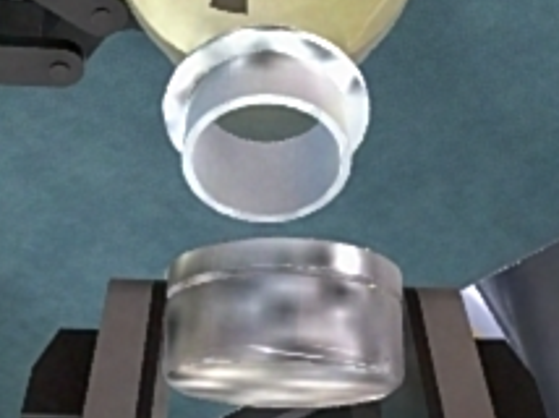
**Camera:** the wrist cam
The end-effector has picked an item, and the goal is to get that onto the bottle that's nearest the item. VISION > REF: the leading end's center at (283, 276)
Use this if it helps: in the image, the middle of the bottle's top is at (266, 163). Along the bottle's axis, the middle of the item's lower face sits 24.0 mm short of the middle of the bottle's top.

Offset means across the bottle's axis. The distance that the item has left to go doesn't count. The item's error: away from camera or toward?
Toward the camera.

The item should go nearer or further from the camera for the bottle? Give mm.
Further, 3.9 mm.

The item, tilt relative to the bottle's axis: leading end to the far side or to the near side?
Near side

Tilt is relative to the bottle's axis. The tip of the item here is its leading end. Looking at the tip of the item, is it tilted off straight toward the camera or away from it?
Toward
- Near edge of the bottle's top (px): (264, 95)
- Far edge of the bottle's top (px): (267, 224)
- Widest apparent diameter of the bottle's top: 170 px
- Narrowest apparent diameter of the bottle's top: 127 px
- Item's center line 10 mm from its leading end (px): (282, 364)
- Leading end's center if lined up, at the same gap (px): (267, 298)
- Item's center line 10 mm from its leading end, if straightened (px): (285, 349)
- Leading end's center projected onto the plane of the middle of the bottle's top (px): (279, 142)
